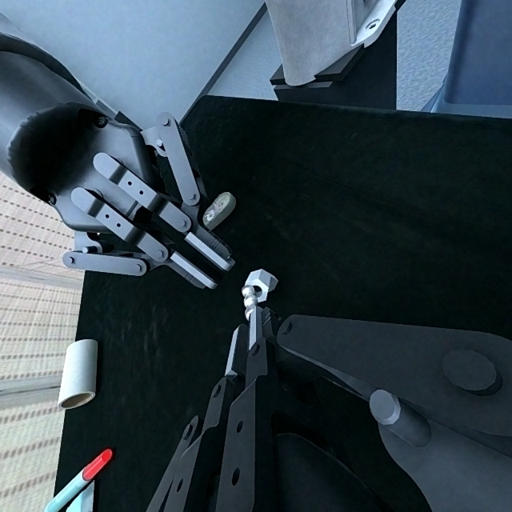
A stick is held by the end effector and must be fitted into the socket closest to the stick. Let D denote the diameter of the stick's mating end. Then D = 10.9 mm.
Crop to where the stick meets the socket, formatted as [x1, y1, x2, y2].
[200, 250, 300, 350]
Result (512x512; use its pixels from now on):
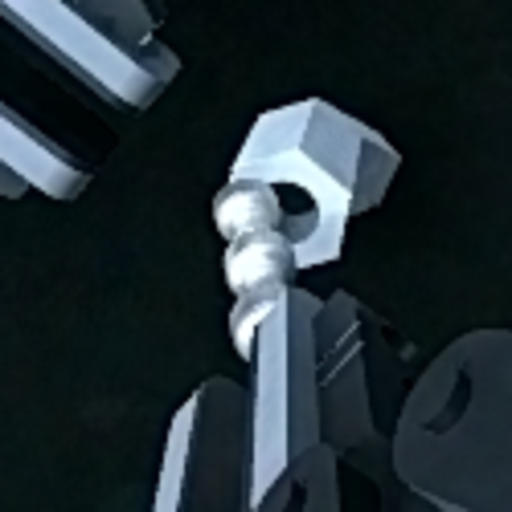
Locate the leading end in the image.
(245, 205)
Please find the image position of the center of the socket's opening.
(285, 213)
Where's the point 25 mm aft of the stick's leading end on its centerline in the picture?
(267, 292)
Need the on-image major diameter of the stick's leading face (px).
64 px
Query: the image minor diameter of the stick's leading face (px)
55 px
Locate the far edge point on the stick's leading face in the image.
(234, 232)
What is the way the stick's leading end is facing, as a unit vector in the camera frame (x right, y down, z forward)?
[-0.17, -0.35, 0.92]
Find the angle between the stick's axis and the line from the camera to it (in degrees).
32°
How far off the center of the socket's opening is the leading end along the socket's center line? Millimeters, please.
2.0 mm
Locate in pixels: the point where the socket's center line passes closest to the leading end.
(284, 217)
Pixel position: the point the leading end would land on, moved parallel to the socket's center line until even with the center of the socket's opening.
(247, 201)
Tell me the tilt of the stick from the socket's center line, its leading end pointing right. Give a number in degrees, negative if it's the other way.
-19
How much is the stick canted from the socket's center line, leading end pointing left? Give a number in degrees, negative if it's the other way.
19
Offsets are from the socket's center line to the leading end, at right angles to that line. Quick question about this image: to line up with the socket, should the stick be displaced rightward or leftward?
It should be displaced rightward.
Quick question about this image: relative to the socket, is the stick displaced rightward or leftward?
It's displaced leftward.
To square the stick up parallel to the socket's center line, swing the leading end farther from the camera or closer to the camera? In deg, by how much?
farther, 3°
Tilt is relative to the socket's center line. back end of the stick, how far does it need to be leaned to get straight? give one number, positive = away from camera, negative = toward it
-3°
